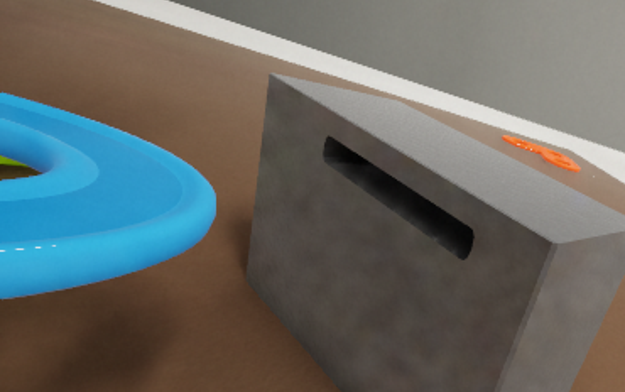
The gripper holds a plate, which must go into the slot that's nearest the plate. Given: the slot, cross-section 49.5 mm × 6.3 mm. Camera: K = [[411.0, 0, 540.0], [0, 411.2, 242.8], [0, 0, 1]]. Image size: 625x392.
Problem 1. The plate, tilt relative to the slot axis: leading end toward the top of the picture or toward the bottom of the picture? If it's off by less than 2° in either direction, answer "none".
Down
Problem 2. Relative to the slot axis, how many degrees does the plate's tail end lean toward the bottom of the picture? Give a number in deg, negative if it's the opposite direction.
-7
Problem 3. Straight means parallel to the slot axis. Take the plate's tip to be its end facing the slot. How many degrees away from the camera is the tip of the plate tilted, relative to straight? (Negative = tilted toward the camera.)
3°
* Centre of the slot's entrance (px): (387, 190)
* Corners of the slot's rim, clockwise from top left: (326, 133), (477, 231), (466, 263), (321, 160)
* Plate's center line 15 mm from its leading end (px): (37, 167)
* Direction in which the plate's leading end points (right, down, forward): [0.50, 0.02, 0.87]
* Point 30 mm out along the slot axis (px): (204, 189)
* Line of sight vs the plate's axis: 70°
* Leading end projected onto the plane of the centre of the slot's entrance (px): (386, 188)
